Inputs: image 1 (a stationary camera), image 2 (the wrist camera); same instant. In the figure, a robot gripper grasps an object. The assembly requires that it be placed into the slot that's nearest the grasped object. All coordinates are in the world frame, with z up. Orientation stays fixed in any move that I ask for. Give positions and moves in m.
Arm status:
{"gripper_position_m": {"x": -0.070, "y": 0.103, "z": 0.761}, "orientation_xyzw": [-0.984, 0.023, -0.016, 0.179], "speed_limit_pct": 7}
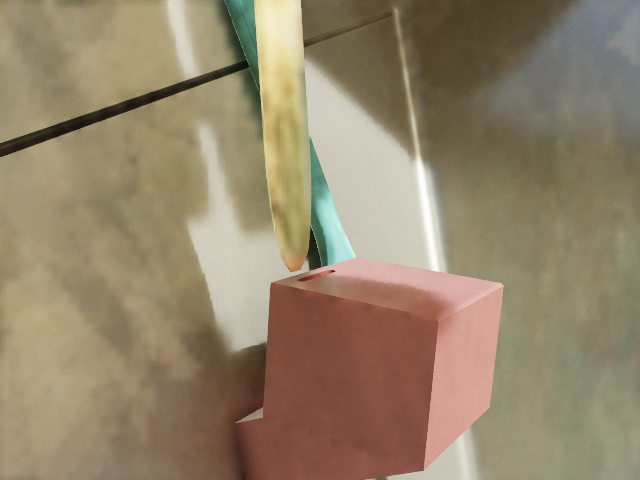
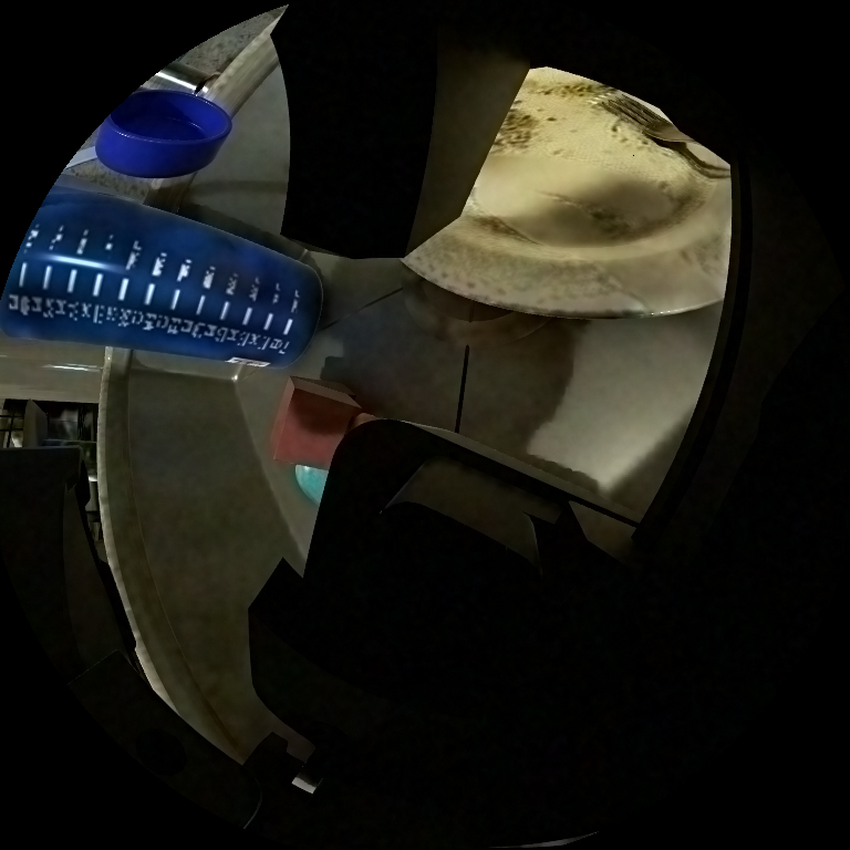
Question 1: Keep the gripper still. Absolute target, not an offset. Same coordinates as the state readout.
{"x": -0.070, "y": 0.103, "z": 0.761}
